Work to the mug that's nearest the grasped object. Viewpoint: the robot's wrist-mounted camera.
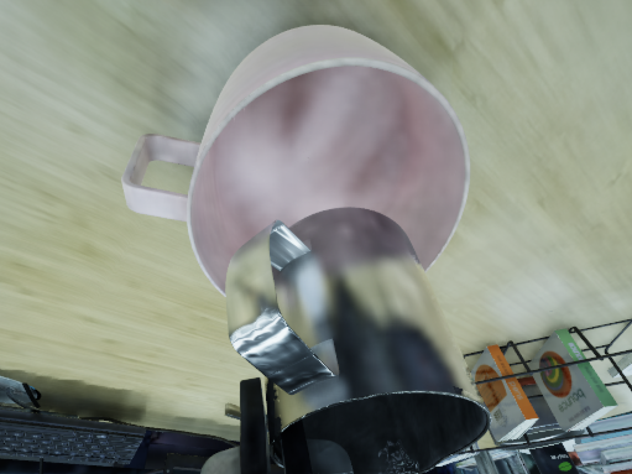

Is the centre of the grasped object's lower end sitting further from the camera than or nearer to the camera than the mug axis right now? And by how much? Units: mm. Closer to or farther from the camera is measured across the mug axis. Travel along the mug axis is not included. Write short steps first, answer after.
Leading end at (333, 282), mug at (323, 241)
Gap along the axis ≈ 11.7 mm
Pushed straight in, it lands at (329, 266)
Its miss has a component of 26.2 px further from the camera
Scale that way ≈ 1.62 px/mm
Offset = 26.2 / 1.62 = 16.2 mm
Final answer: further, 16.2 mm

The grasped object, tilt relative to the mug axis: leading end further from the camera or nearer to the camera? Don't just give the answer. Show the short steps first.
If it were straight, the grasped object would be seen about 44° from end-on
It's seen about 39° from end-on
Its back end leans 44 - 39 = 5° nearer to the camera, so its leading end points further from the camera
Final answer: further
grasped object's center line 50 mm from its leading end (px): (352, 362)
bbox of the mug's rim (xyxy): [190, 65, 463, 323]
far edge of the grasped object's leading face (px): (343, 330)
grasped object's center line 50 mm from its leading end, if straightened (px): (351, 368)
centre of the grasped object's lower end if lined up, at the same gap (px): (327, 257)
